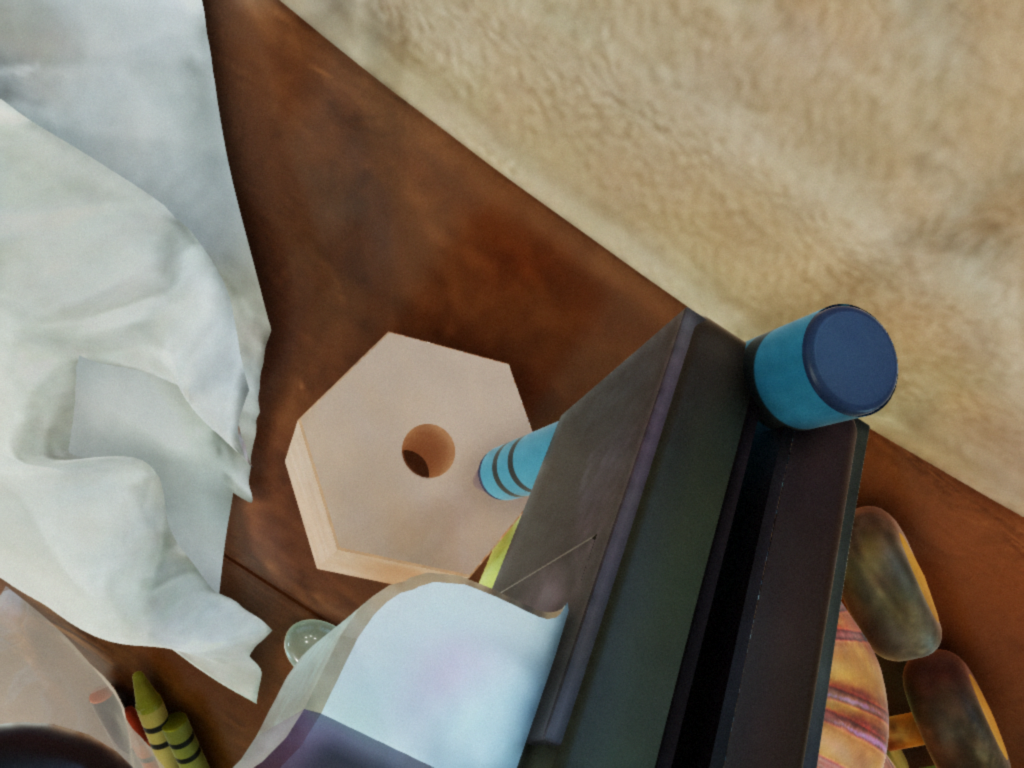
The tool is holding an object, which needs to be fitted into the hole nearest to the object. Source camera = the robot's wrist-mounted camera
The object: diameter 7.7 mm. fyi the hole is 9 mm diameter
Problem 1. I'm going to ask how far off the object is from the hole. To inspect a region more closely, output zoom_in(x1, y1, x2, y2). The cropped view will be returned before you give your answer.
zoom_in(350, 420, 550, 620)
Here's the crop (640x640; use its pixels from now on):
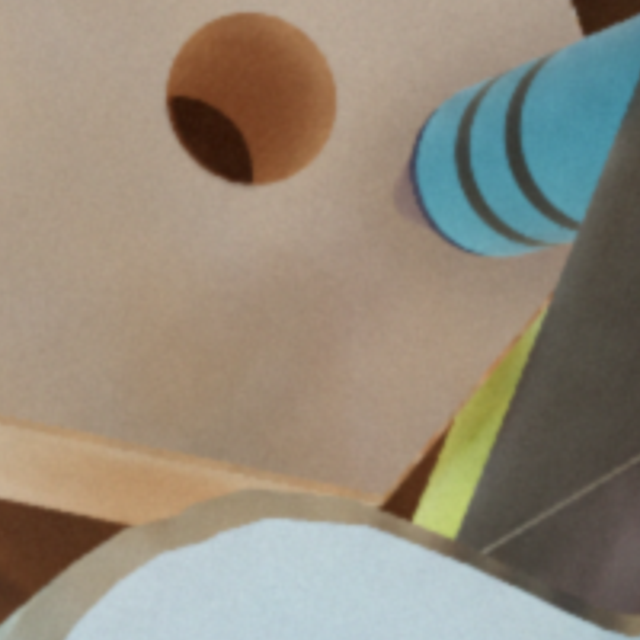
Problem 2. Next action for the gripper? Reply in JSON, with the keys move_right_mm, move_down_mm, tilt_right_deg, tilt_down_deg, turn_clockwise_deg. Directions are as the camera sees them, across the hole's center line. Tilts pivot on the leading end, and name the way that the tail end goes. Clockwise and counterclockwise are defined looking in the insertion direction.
{"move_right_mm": -6.4, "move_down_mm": -6.3, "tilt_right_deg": -2, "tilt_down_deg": -5, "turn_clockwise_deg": 0}
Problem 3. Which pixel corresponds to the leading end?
[417, 195]
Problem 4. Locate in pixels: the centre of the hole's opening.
[252, 98]
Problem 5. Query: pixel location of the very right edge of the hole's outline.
[338, 103]
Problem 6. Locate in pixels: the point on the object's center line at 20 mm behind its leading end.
[556, 150]
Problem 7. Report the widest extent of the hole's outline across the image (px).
175 px
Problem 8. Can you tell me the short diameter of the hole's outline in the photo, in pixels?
167 px
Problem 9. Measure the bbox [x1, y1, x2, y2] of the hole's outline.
[166, 12, 336, 184]
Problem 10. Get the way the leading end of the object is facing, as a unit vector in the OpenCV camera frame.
[-0.32, 0.20, 0.93]
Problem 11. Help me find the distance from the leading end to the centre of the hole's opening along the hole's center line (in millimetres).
9.0 mm
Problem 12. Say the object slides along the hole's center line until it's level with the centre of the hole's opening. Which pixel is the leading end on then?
[371, 227]
